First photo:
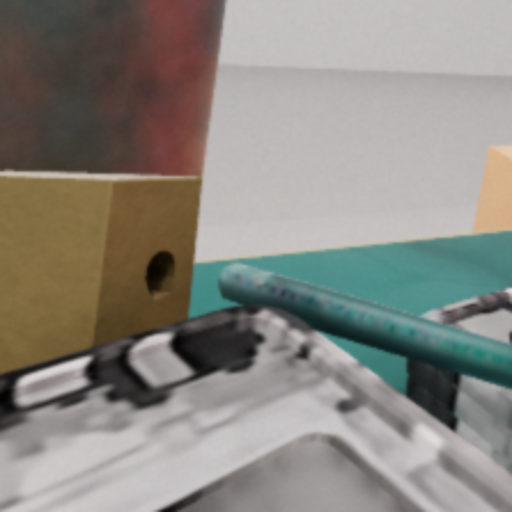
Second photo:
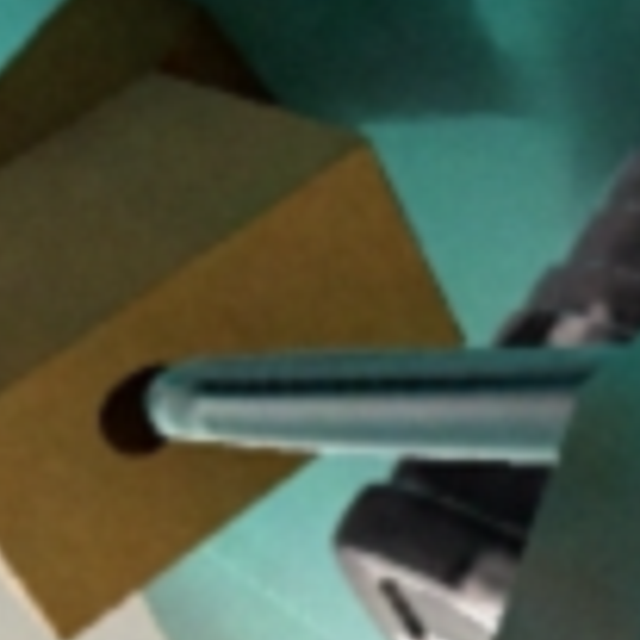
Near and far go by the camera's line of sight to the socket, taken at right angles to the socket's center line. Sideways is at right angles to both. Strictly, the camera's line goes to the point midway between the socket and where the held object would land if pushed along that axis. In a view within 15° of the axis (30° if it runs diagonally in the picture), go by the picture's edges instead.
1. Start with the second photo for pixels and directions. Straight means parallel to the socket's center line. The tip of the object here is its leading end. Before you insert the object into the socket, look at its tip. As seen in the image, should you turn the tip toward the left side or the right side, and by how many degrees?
The right side, 8 degrees
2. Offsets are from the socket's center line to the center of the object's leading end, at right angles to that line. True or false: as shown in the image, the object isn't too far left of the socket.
False
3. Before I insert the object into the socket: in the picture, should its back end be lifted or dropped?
Dropped
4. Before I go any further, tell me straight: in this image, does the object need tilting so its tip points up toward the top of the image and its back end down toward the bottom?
Yes
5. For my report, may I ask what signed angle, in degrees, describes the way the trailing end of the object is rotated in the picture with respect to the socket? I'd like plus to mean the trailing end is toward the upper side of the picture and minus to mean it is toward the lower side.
+14°
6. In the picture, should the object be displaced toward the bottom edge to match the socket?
Yes
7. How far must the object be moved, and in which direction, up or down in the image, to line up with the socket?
4.6 mm down
